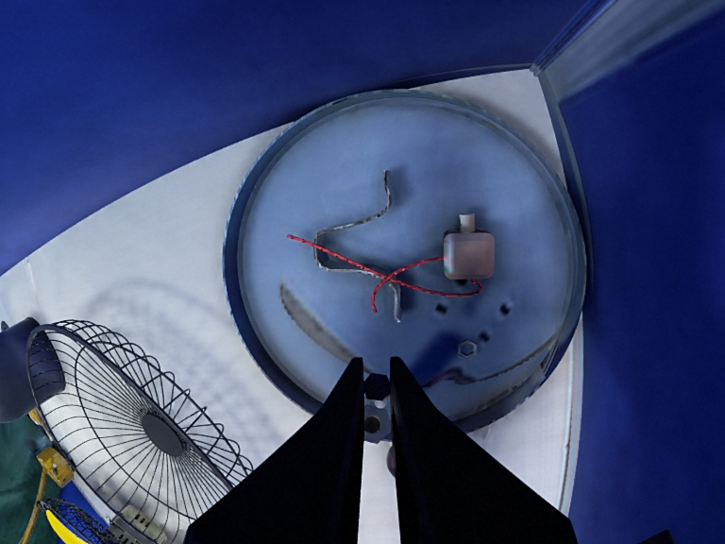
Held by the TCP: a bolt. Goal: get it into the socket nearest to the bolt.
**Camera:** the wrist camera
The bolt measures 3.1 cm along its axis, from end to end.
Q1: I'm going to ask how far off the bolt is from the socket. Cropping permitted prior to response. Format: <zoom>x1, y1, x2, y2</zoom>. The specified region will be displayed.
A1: <zoom>320, 340, 430, 450</zoom>
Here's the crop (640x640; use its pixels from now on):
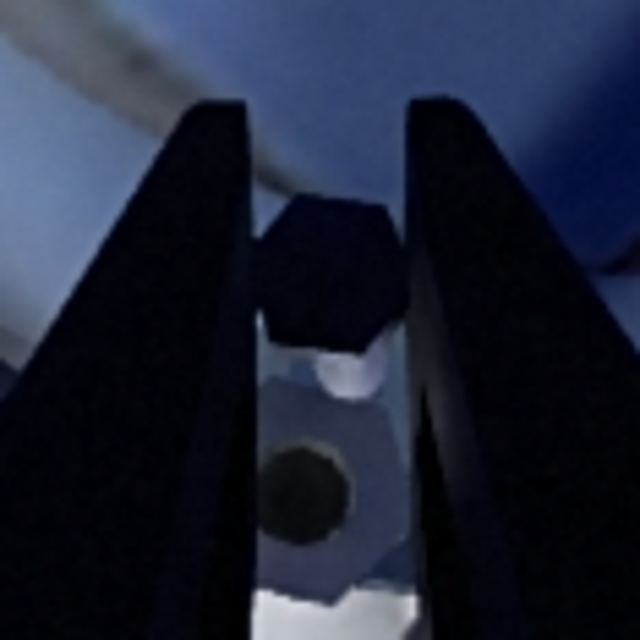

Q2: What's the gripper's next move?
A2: Swing the bolt's rear end 3.6 degrees to the right and 4.6 degrees toward the bottom of the picture, pivoting on its leading end. Move the bolt 3.7 mm to the left and 8.4 mm toward the bottom of the picture. Then guide it straight in.
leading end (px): [351, 366]
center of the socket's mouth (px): [300, 491]
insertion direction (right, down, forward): [0.03, 0.45, 0.89]

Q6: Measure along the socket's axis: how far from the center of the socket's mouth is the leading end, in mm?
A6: Unclear when looking along the axis: roughly 3 to 20 mm. A look from the side would help.
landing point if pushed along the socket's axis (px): [348, 381]
